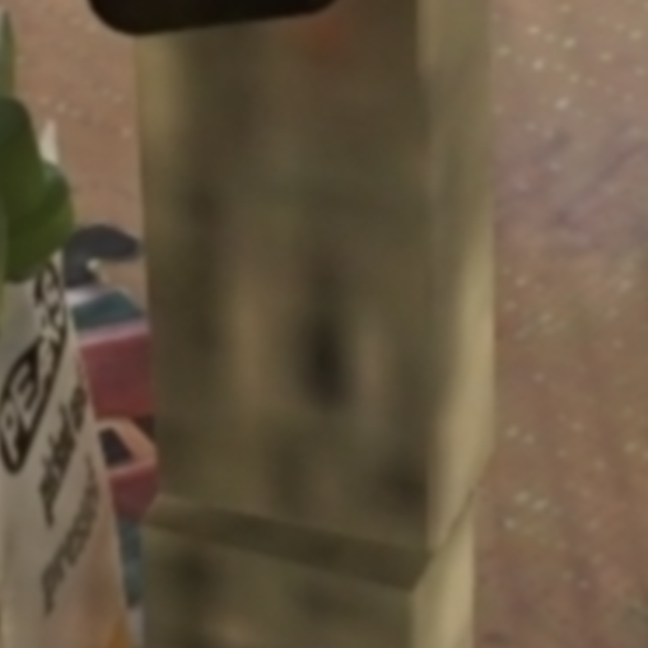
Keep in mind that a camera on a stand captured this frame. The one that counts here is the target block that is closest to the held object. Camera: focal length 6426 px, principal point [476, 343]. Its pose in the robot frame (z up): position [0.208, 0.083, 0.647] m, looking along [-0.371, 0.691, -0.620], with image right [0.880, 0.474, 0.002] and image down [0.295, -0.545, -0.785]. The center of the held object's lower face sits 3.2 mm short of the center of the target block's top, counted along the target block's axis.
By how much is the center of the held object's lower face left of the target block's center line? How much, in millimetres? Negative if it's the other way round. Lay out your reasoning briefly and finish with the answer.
Bottom at [327, 472], target block at [307, 502]
Gap along the axis ≈ 3.2 mm
Pushed straight on, it lands at [327, 502]
Its miss has a component of 20.5 px right
Scale that way ≈ 11.9 px/mm
Offset = 20.5 / 11.9 = 1.7 mm
Final answer: -1.7
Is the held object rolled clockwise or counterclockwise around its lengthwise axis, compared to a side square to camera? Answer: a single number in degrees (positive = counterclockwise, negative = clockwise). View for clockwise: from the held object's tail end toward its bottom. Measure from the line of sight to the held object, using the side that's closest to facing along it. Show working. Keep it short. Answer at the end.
Across its bottom, its midline runs from [188, 443] to [468, 502]
Square to the camera, that would run from [178, 480] to [476, 465]
So it's rolled about 22° clockwise
Final answer: -22
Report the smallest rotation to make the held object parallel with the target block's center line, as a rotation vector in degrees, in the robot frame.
[0, 1, 0]
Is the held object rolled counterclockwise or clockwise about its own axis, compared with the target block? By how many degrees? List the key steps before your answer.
Across its bottom, its midline runs from [188, 443] to [468, 502]
Matched to the target block, that would run from [189, 442] to [467, 504]
So it's rolled about 1° counterclockwise
Final answer: 1 deg counterclockwise
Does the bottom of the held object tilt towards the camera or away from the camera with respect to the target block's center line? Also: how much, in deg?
0 deg
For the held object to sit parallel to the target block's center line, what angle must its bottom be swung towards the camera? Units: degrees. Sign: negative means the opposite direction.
0
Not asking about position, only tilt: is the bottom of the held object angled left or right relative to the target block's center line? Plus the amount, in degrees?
1 deg right
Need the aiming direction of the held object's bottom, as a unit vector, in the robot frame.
[0.02, 0.01, -1.00]
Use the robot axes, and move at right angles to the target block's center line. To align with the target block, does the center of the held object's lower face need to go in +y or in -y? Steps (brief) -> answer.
Move right ≈ -1.7 mm, along [0.87, 0.50, 0.00]
Move away from the camera ≈ 0.0 mm, along [-0.50, 0.87, 0.00]
y: -1.7 × 0.5 + 0.0 × 0.87 = -0.8 mm
Final answer: -y
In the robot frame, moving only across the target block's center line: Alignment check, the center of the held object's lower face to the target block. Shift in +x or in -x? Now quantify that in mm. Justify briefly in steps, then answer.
Move right ≈ -1.7 mm, along [0.87, 0.50, 0.00]
Move away from the camera ≈ 0.0 mm, along [-0.50, 0.87, 0.00]
x: -1.7 × 0.87 + 0.0 × -0.5 = -1.5 mm
Final answer: 1.5 mm -x
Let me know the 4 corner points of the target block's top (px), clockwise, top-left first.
[204, 416], [478, 482], [413, 592], [134, 523]
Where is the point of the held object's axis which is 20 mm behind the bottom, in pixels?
[318, 283]
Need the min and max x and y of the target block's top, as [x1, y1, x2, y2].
[134, 416, 478, 592]
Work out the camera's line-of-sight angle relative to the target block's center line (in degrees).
50
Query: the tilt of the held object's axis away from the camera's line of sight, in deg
51
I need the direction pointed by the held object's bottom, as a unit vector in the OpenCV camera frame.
[0.02, 0.79, 0.61]
